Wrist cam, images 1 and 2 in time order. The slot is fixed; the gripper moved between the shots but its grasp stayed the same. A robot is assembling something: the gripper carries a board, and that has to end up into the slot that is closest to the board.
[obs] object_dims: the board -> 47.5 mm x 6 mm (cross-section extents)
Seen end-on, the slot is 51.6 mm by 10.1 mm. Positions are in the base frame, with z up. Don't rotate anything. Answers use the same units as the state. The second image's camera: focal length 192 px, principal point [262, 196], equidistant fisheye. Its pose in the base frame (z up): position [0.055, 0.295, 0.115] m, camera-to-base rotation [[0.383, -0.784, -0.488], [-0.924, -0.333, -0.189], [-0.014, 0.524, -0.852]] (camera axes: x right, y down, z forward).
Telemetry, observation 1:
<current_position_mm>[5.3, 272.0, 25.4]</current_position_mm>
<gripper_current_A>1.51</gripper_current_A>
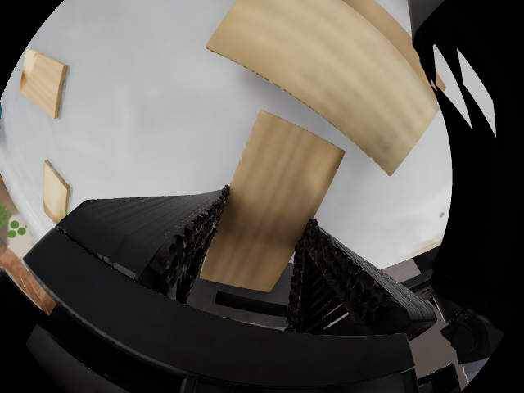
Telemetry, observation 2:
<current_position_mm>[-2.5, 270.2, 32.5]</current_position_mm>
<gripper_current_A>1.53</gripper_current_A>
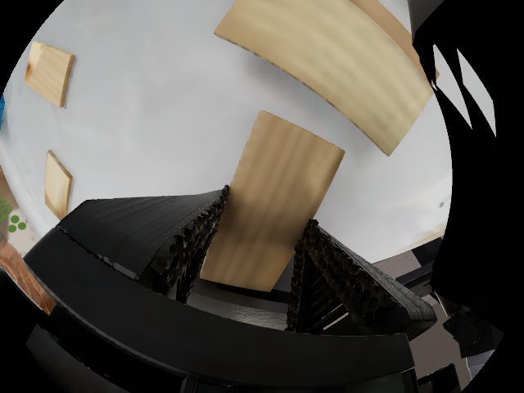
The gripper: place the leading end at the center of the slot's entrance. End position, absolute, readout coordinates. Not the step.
[-4.1, 256.1, 33.9]
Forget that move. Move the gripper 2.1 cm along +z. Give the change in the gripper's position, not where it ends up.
[0.0, 0.0, 21.0]
